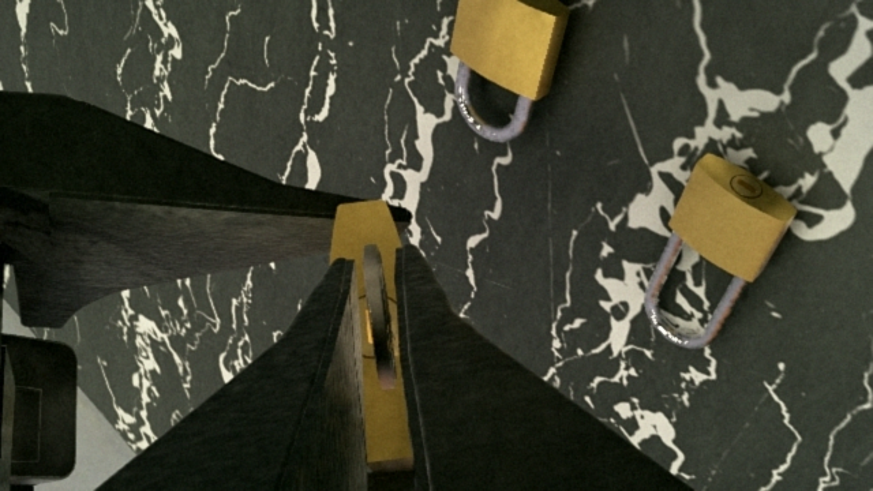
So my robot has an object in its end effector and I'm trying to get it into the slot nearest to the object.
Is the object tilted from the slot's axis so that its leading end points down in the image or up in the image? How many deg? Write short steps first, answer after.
Leading end at (392, 345)
30 mm back along its center line: (381, 321)
If it were straight, that would be at (378, 299)
The difference has a component of 21.6 px down in the image
At about 7.07 px/mm, that's 21.6 / 7.07 = 3.1 mm
Its rear end leans asin(3.1 / 30) = 6° that way, so its leading end points up in the image
Answer: up, 6 degrees
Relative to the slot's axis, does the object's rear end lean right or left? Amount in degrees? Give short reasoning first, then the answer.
Leading end at (392, 345)
30 mm back along its center line: (381, 321)
If it were straight, that would be at (378, 299)
The difference has a component of 3.0 px right
At about 7.26 px/mm, that's 3.0 / 7.26 = 0.4 mm
Its rear end leans asin(0.4 / 30) = 1° that way, so its leading end points left
Answer: right, 1 degree
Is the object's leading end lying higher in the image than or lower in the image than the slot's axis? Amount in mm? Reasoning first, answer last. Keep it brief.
Leading end at (392, 345), slot at (373, 325)
Gap along the axis ≈ 10.8 mm
Pushed straight in, it lands at (396, 358)
Its miss has a component of 32.5 px down in the image
Scale that way ≈ 5.56 px/mm
Offset = 32.5 / 5.56 = 5.8 mm
Answer: lower, 5.8 mm
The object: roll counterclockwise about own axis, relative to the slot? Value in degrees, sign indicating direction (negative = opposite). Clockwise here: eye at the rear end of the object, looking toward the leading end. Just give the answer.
2
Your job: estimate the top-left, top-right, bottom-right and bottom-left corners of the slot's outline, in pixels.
(365, 309), (378, 307), (382, 342), (368, 343)
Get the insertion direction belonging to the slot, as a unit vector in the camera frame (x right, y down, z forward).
[0.02, 0.30, 0.95]
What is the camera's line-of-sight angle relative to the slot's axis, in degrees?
14 degrees
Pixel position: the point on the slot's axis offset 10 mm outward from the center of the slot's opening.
(368, 312)
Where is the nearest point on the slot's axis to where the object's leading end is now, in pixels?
(368, 311)
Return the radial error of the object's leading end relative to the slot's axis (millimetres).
7.1 mm
